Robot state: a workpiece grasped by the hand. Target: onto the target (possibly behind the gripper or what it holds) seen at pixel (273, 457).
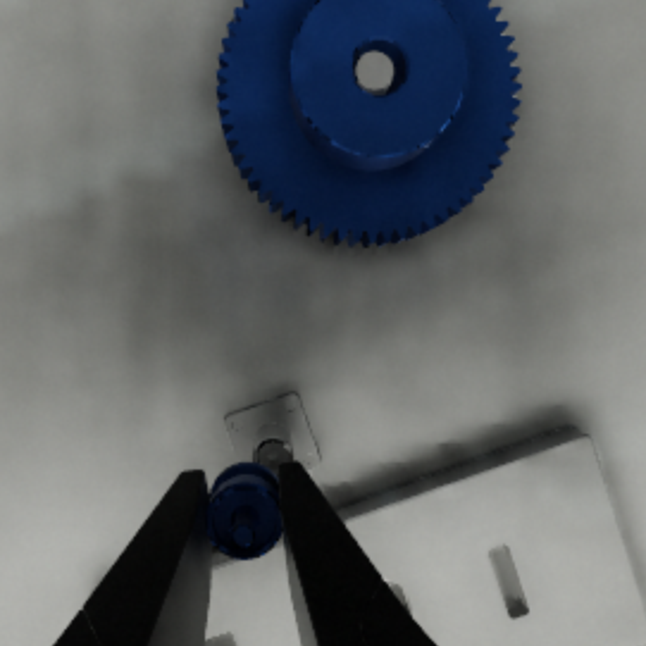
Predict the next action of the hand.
Swing the workpiece's back end 2 deg further from the camera, pivoting on its leading end. Shift the workpiece 4.6 mm to the right and 8.1 mm nearer to the camera. Then guide it straight on.

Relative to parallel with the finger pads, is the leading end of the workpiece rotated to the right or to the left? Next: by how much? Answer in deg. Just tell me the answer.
1 deg left

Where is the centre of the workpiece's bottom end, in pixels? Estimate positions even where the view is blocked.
[247, 498]

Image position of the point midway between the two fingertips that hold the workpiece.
[238, 487]

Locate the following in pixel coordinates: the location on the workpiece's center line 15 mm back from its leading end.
[244, 521]

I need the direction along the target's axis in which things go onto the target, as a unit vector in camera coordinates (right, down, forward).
[-0.04, -0.06, 1.00]

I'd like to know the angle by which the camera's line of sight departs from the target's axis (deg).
14

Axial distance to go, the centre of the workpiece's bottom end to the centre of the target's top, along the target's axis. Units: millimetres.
Unclear when looking along the axis: roughly 0 to 7 mm. A look from the side would help.

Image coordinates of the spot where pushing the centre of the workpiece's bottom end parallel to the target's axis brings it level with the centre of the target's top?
[247, 496]
